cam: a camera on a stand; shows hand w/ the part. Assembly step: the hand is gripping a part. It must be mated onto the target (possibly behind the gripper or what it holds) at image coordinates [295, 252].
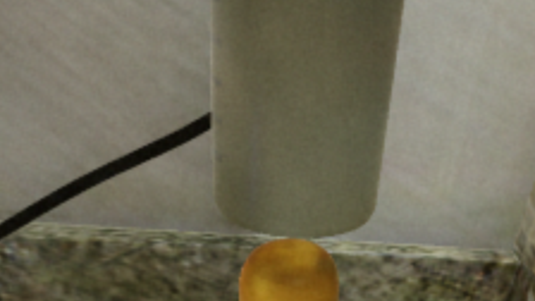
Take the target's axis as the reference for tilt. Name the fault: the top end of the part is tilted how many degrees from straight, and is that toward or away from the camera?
3 degrees away from the camera

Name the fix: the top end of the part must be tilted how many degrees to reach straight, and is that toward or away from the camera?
3 degrees toward the camera
